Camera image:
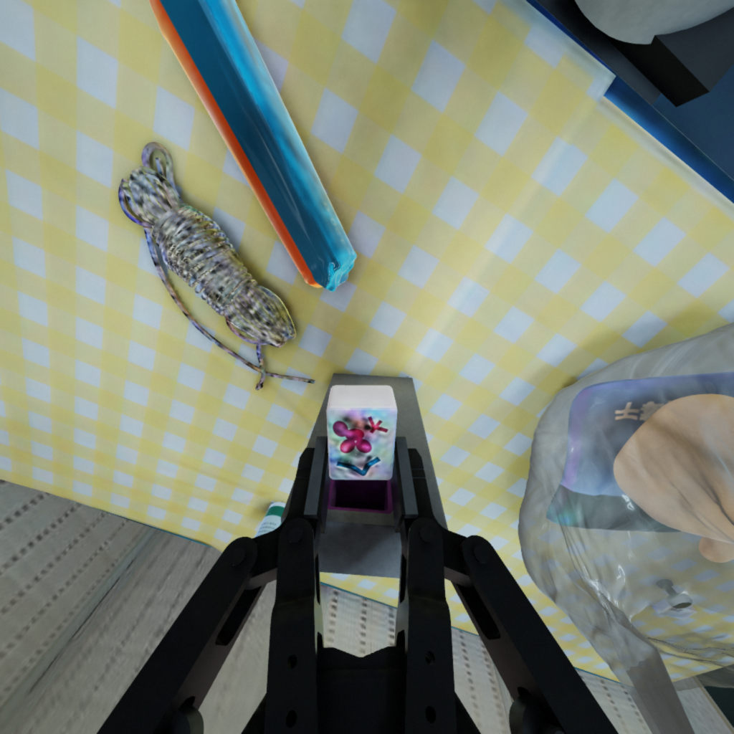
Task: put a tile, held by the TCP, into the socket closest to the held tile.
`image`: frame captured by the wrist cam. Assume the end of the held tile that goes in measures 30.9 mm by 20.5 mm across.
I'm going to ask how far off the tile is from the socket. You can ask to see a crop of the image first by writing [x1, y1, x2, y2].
[250, 360, 440, 550]
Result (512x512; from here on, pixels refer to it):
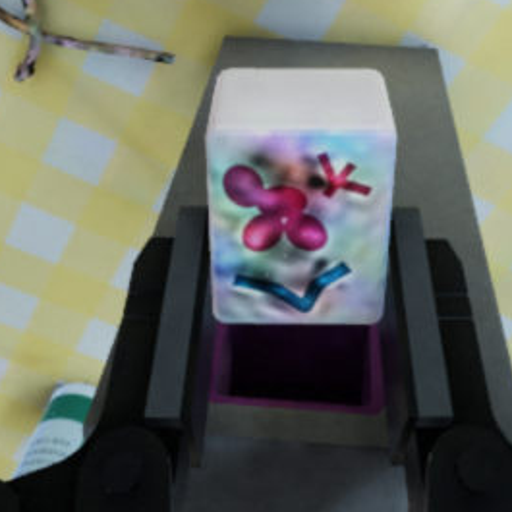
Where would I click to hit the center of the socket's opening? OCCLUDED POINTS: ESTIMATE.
(296, 354)
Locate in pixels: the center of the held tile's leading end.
(297, 284)
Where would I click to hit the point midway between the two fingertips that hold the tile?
(299, 260)
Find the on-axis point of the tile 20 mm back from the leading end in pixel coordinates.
(301, 202)
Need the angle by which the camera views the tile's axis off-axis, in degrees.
43
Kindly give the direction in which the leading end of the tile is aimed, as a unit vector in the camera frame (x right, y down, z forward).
[-0.04, 0.90, 0.43]
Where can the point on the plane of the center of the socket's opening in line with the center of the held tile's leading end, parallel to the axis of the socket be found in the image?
(293, 369)
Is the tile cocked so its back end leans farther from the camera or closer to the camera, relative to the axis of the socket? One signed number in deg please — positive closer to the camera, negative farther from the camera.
0
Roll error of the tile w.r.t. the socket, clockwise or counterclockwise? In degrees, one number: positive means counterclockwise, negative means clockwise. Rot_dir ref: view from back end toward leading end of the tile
+4
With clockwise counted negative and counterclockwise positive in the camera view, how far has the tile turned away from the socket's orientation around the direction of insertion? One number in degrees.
+4°
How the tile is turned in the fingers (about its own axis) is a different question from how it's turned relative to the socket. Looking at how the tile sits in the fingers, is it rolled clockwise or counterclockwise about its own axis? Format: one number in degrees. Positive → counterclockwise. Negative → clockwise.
0
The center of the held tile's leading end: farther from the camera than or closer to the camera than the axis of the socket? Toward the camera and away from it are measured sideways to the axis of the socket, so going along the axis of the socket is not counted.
closer
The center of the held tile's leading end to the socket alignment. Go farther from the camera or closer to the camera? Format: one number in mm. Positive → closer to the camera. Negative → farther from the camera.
-3.6
